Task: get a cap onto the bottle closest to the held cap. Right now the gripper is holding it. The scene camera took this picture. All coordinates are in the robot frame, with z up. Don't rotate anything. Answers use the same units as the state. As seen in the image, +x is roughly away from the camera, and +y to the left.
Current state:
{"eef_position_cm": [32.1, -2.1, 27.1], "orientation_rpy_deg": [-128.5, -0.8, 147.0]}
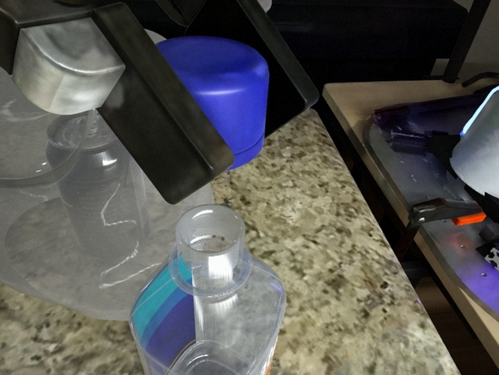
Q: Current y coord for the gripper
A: -2.1
